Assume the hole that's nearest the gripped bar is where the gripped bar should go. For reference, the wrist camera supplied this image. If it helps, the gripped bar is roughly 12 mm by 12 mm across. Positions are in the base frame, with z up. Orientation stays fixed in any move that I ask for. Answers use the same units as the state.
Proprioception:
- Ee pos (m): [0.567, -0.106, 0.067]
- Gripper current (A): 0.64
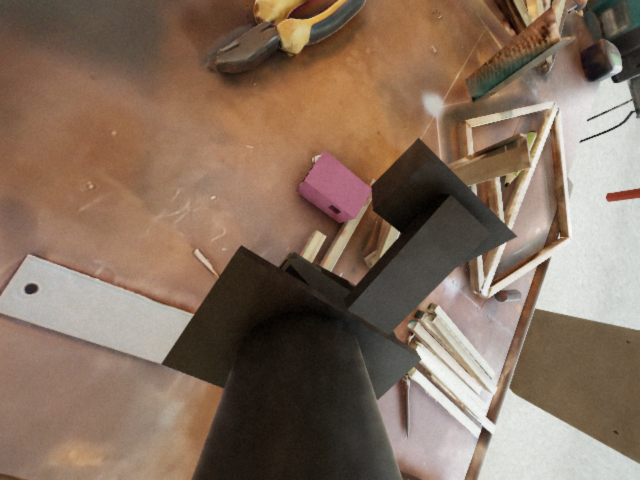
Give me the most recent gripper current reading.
0.64 A
